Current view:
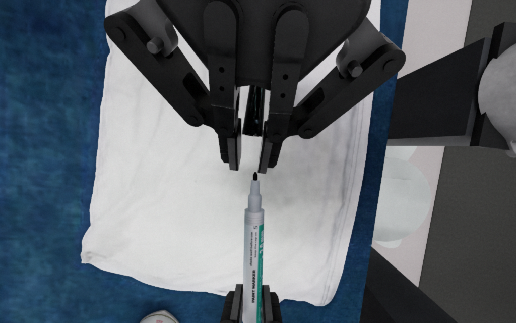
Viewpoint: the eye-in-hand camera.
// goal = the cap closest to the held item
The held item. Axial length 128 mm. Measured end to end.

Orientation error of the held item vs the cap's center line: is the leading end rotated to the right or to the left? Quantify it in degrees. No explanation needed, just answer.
Left, 5.2°

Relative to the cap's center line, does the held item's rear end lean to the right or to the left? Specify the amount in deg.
Right, 5.2°

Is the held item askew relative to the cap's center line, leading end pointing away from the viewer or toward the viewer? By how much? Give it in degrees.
Away, 1.2°
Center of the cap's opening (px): (252, 135)
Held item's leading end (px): (255, 172)
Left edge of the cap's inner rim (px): (244, 134)
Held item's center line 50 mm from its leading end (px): (254, 231)
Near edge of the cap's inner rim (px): (251, 135)
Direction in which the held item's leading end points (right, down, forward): [0.02, -1.00, -0.06]
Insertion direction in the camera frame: [0.11, -0.99, -0.08]
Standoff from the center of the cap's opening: 29 mm
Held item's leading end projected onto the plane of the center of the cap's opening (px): (259, 136)
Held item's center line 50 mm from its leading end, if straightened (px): (248, 230)
